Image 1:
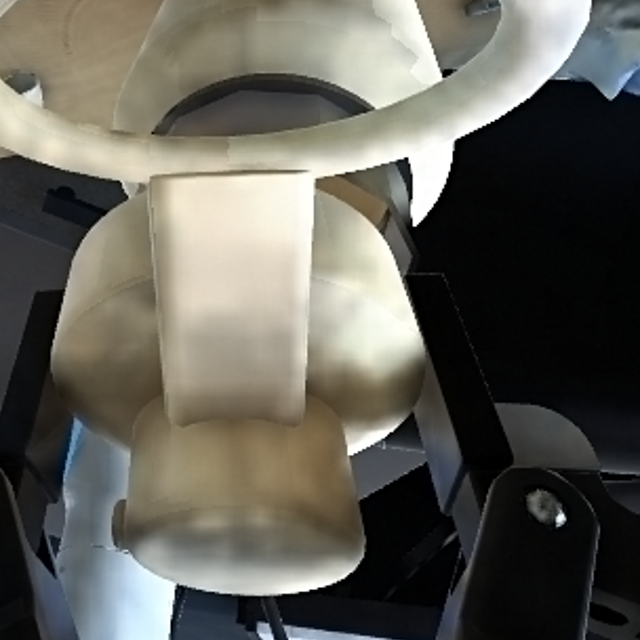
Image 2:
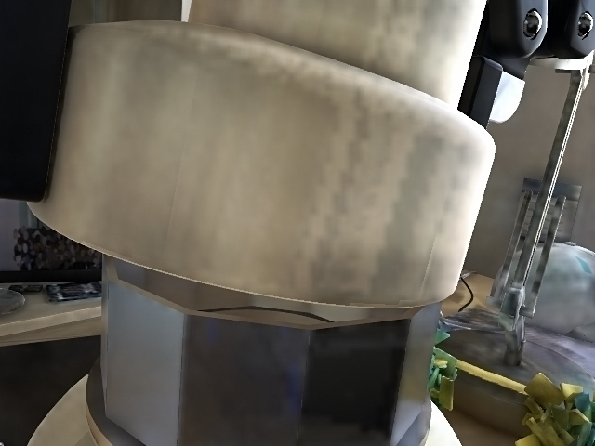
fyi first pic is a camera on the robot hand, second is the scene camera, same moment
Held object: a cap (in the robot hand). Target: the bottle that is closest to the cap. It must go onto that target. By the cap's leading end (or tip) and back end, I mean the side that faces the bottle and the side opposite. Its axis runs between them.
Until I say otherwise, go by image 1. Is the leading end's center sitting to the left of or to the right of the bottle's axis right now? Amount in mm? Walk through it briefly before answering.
Leading end at [227, 296], bottle at [262, 266]
Gap along the axis ≈ 6.0 mm
Pushed straight on, it lands at [230, 276]
Its miss has a component of 30.4 px left
Scale that way ≈ 4.5 px/mm
Offset = 30.4 / 4.5 = 6.8 mm
Final answer: left, 6.8 mm
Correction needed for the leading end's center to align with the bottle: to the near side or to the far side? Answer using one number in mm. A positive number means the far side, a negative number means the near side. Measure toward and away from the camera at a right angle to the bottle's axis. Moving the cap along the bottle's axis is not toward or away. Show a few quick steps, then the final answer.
Image 1: leading end at [227, 296], bottle at [262, 266]
Image 2: leading end at [253, 233], bottle at [275, 256]
Let g be the gap along the axis, d the offset away from image 1's camera, and s the offset to the right in image 1
s ≈ -6.7 mm
In image 1 it looks 7.3 mm out along the axis: 0.72 g + 0.69 d + 0.02 s = 7.3
In image 2 it looks 3.8 mm out along the axis: 0.96 g - 0.26 d + 0.11 s = 3.8
Solving: g = 6.0 mm, d = 4.6 mm
Final answer: -4.6
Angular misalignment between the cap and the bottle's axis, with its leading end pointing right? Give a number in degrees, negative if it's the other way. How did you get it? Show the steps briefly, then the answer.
Leading end at [227, 296]
30 mm back along its center line: [233, 423]
If it were straight, that would be at [210, 421]
The difference has a component of 22.7 px right
At about 5.57 px/mm, that's 22.7 / 5.57 = 4.1 mm
Its back end leans asin(4.1 / 30) = 8° that way, so its leading end points left
Final answer: -8
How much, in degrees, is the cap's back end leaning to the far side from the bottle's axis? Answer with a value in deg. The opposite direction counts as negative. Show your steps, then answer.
Leading end at [227, 296]
30 mm back along its center line: [233, 423]
If it were straight, that would be at [210, 421]
The difference has a component of 0.4 px to the near side
At about 2.8 px/mm, that's 0.4 / 2.8 = 0.1 mm
Its back end leans asin(0.1 / 30) = 0° that way
Final answer: 0
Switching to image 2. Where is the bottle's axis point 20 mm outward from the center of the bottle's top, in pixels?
[285, 155]
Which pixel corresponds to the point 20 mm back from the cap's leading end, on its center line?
[277, 121]
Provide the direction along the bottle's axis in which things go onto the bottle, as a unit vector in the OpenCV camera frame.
[-0.10, 0.97, 0.20]
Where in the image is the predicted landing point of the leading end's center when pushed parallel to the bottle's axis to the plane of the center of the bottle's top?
[250, 265]
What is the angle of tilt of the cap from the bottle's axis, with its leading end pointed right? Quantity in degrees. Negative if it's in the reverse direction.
-7
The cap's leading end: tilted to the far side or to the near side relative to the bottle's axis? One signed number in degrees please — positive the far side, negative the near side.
-3
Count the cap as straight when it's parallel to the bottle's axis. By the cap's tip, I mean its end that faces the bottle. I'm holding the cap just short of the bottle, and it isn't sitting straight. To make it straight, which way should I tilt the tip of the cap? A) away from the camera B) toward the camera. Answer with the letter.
A
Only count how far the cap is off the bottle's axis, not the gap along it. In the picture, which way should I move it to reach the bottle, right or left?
right
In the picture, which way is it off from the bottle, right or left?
left
